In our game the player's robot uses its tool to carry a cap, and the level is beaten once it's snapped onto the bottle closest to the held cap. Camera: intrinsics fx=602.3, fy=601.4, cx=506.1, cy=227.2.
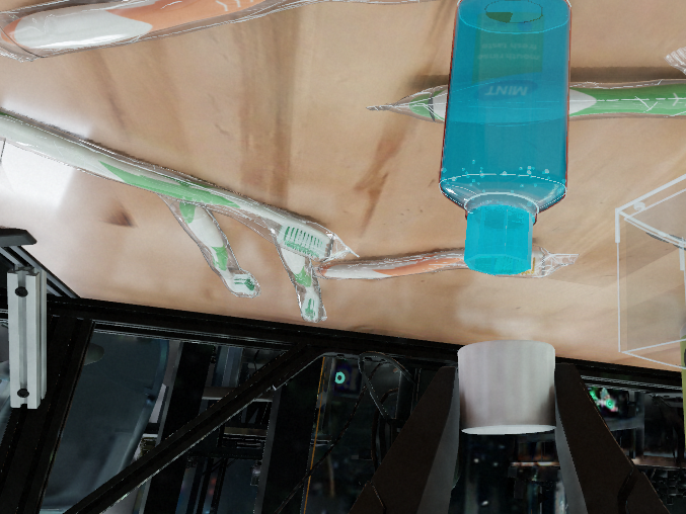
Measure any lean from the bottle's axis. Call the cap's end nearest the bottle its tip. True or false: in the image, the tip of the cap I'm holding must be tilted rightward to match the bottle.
True

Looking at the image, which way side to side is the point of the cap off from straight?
Left

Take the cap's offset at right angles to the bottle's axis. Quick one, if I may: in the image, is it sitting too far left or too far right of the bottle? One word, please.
right

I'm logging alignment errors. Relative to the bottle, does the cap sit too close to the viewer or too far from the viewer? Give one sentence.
It sits too close to the viewer.

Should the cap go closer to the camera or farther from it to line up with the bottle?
Farther
